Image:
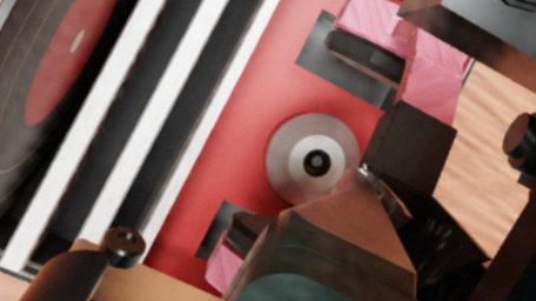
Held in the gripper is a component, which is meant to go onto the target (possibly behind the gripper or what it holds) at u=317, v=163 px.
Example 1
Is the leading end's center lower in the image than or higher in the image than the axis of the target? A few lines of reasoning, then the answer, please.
Leading end at (329, 150), target at (317, 163)
Gap along the axis ≈ 8.1 mm
Pushed straight on, it lands at (325, 147)
Its miss has a component of 15.1 px toward the top of the picture
Scale that way ≈ 2.56 px/mm
Offset = 15.1 / 2.56 = 5.9 mm
=> higher
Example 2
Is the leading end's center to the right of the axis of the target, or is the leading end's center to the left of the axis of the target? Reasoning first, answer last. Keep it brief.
Leading end at (329, 150), target at (317, 163)
Gap along the axis ≈ 8.1 mm
Pushed straight on, it lands at (325, 147)
Its miss has a component of 8.1 px to the right
Scale that way ≈ 2.55 px/mm
Offset = 8.1 / 2.55 = 3.2 mm
=> right
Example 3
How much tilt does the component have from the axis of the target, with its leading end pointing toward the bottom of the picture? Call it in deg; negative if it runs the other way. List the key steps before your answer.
Leading end at (329, 150)
30 mm back along its center line: (339, 162)
If it were straight, that would be at (347, 161)
The difference has a component of 0.6 px toward the bottom of the picture
At about 2.94 px/mm, that's 0.6 / 2.94 = 0.2 mm
Its tail end leans asin(0.2 / 30) = 0° that way
=> 0
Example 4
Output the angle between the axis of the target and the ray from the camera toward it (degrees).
14 degrees
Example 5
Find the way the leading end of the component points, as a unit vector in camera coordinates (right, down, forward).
[-0.20, -0.10, 0.97]
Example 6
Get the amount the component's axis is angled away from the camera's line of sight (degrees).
10 degrees
